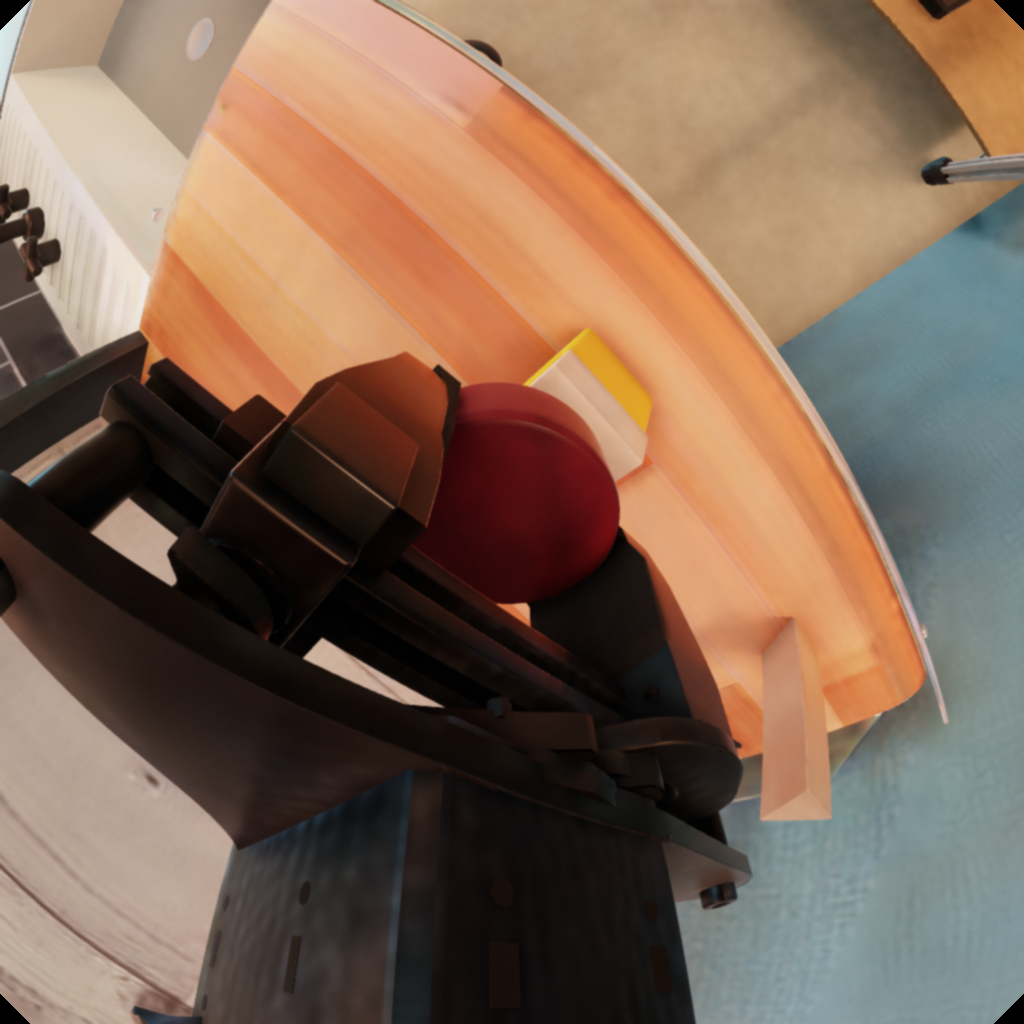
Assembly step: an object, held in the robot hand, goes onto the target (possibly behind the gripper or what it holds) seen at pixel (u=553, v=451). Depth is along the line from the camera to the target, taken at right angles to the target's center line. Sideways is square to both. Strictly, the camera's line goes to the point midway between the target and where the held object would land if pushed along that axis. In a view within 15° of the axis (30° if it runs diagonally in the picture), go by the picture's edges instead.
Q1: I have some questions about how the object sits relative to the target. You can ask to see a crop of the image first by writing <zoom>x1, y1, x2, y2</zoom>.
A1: <zoom>330, 210, 740, 620</zoom>
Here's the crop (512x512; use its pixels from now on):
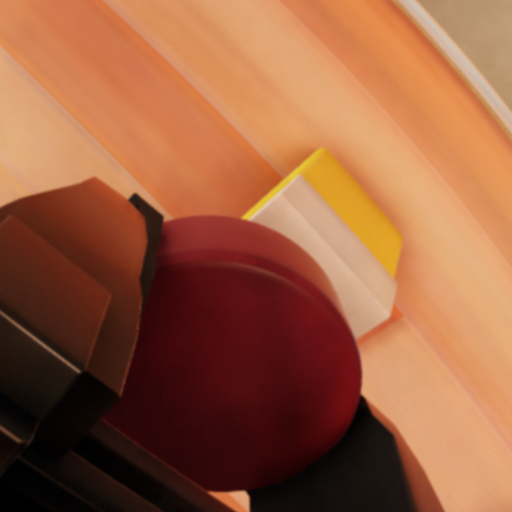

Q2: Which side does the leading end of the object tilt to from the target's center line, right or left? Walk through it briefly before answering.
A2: Leading end at (212, 334)
10 mm back along its center line: (207, 370)
If it were straight, that would be at (188, 367)
The difference has a component of 18.2 px right
At about 6.98 px/mm, that's 18.2 / 6.98 = 2.6 mm
Its rear end leans asin(2.6 / 10) = 15° that way, so its leading end points left
So: left
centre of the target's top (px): (279, 301)
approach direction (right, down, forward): [0.33, -0.54, 0.78]
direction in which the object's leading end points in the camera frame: [0.05, -0.58, 0.81]
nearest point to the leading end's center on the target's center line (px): (247, 354)
